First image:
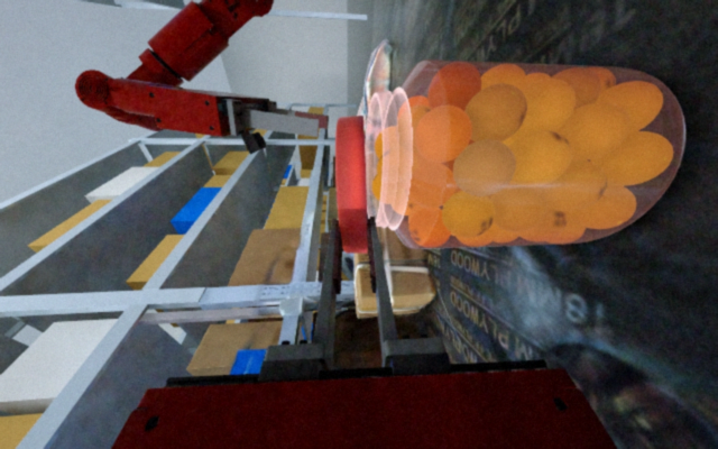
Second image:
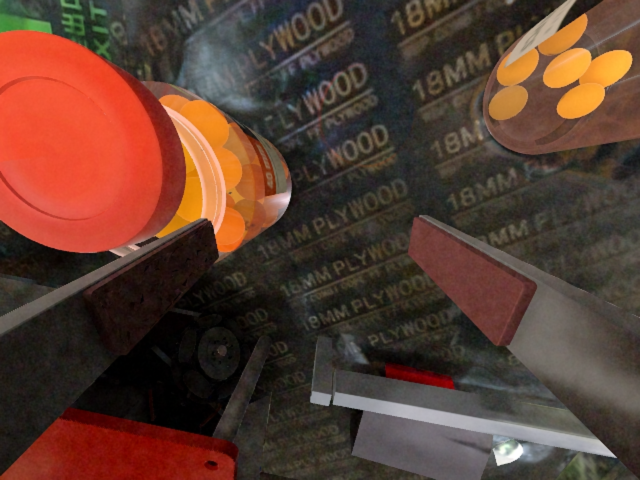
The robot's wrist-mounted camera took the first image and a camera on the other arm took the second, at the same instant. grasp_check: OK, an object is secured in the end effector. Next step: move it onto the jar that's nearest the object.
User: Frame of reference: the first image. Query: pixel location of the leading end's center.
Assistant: (364, 187)
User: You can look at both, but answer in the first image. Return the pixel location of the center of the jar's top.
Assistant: (371, 164)
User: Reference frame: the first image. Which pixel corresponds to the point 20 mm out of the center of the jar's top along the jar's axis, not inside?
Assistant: (351, 164)
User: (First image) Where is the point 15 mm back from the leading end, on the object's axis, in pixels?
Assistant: (349, 188)
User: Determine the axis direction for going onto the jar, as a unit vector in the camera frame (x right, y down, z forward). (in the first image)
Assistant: [1.00, -0.02, 0.08]
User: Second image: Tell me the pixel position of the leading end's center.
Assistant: (94, 159)
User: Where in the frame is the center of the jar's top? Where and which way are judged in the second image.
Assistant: (128, 187)
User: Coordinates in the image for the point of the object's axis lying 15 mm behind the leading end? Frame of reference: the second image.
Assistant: (68, 155)
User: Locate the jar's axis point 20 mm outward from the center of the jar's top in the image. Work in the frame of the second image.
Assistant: (99, 188)
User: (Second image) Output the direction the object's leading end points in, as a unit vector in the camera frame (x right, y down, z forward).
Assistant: [-0.01, -0.22, 0.98]
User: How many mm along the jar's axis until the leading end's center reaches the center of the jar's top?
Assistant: 7 mm
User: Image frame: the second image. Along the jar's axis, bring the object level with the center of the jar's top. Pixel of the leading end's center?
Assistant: (105, 160)
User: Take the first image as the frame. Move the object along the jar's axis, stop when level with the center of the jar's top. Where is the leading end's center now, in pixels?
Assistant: (372, 187)
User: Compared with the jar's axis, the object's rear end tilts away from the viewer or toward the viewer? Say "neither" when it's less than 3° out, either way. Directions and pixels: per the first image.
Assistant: Away
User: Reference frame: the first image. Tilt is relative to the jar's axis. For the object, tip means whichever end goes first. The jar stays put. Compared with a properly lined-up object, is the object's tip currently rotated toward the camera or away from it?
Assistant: The tip is rotated 5° toward the camera.
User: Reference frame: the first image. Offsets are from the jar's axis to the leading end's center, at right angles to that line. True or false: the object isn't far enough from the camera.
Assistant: True
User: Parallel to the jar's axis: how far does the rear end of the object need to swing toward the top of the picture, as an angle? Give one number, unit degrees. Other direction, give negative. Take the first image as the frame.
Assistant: 2
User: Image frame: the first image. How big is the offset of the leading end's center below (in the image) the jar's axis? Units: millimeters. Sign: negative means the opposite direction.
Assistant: 22
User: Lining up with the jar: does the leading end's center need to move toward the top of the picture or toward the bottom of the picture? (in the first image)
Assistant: Up
